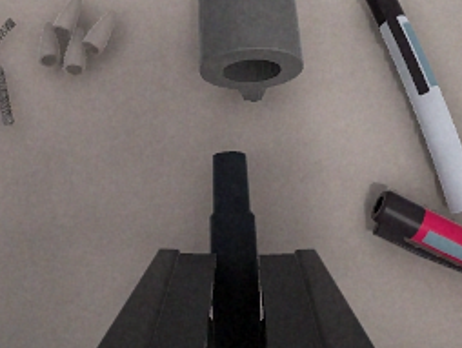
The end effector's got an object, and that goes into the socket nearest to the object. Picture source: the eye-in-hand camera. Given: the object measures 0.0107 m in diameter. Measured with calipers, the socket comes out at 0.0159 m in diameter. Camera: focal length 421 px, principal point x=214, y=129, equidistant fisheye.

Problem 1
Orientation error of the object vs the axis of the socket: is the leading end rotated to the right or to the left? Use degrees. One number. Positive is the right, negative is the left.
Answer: -0.5
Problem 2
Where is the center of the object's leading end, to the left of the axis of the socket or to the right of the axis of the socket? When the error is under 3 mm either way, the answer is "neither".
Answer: Left
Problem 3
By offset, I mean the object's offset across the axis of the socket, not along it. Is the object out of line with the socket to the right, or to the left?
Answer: left
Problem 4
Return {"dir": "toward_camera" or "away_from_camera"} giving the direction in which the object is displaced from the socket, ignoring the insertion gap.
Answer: {"dir": "toward_camera"}
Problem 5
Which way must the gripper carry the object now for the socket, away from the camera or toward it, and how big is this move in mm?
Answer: Away from the camera, 9.4 mm.
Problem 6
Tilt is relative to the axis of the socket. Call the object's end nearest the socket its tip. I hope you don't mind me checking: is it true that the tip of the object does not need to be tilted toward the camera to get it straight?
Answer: No
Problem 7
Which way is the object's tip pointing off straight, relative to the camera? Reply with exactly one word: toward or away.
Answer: away
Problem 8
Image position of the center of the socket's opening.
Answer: x=251, y=71
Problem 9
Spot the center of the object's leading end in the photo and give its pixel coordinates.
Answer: x=229, y=156
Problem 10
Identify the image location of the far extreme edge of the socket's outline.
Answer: x=251, y=82
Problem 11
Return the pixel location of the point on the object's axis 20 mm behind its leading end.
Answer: x=233, y=242
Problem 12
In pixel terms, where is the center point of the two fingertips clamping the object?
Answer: x=236, y=302
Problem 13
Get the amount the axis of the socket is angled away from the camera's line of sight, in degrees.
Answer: 67.7°
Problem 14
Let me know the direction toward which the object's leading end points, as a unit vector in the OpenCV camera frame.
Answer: [-0.04, -0.95, 0.32]
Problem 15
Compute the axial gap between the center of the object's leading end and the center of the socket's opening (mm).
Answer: 24.5 mm
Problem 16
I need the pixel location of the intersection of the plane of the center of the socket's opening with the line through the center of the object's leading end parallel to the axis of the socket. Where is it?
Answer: x=224, y=58
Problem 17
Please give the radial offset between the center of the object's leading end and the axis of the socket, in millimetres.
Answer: 11.6 mm
